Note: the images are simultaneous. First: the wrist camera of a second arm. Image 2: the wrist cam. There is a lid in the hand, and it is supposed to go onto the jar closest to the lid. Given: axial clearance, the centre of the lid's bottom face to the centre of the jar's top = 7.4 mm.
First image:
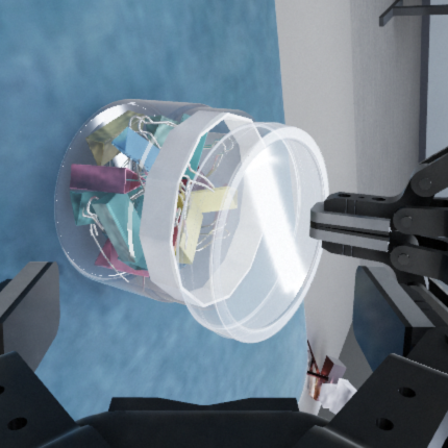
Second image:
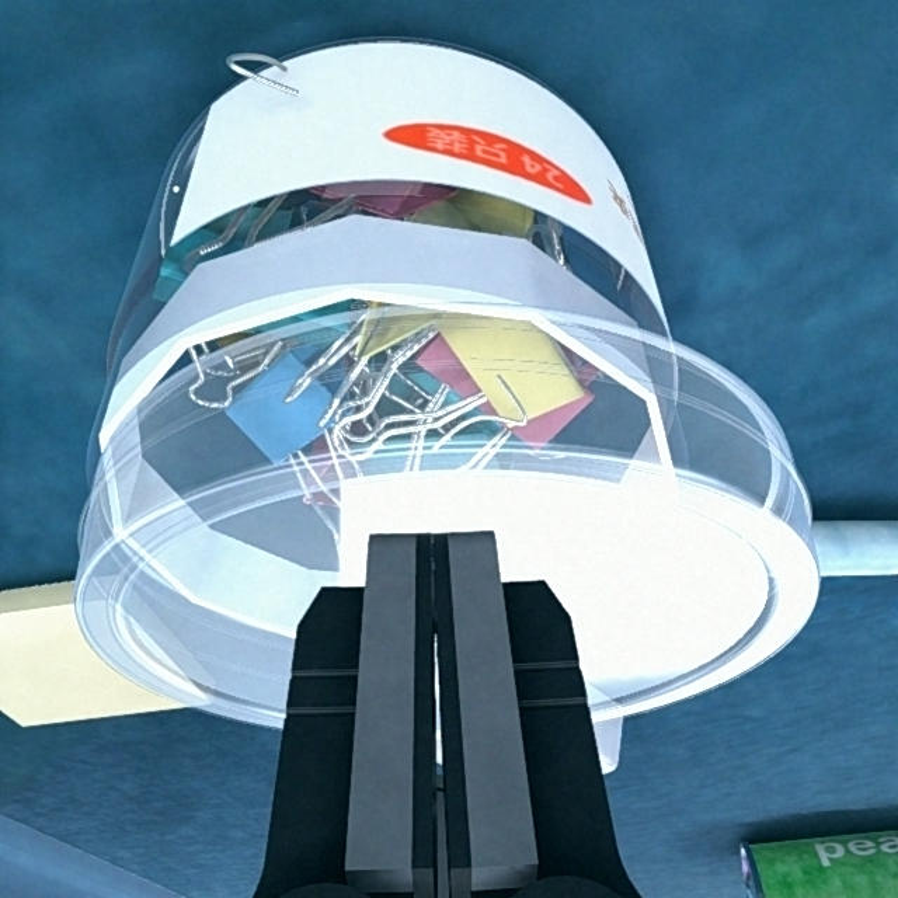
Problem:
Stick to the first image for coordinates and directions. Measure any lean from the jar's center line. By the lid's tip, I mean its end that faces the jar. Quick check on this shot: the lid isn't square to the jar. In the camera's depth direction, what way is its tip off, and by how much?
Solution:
Away from the camera, 7°
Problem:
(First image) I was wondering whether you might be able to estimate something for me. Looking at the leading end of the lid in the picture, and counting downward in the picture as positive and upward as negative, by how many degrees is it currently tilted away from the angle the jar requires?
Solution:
-3°
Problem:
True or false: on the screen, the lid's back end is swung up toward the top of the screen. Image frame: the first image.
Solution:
False
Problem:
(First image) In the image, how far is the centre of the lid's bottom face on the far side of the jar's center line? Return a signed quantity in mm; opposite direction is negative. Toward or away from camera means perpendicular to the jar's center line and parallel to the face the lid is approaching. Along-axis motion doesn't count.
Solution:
9
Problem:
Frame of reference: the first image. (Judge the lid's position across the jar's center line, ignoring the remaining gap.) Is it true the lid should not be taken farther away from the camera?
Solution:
Yes
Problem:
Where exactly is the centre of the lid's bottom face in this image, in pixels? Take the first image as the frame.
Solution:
[247, 225]
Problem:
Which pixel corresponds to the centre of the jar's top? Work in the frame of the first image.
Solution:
[228, 209]
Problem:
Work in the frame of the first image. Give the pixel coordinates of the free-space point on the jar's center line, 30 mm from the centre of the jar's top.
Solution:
[286, 219]
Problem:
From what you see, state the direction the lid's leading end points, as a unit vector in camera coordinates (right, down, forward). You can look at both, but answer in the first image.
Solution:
[-0.80, -0.12, 0.59]
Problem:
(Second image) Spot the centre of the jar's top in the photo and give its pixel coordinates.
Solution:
[393, 513]
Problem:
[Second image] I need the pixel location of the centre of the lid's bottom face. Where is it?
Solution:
[445, 526]
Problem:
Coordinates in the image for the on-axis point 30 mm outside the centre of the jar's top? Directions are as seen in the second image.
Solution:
[391, 682]
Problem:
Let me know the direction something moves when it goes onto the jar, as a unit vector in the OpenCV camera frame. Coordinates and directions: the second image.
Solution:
[-0.03, -0.76, 0.65]
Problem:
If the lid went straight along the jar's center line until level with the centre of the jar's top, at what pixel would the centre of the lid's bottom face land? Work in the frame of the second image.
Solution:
[444, 488]
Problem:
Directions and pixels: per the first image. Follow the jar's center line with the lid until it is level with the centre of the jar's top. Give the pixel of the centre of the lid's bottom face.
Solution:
[234, 222]
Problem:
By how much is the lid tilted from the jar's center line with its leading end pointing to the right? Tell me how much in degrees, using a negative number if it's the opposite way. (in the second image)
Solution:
0
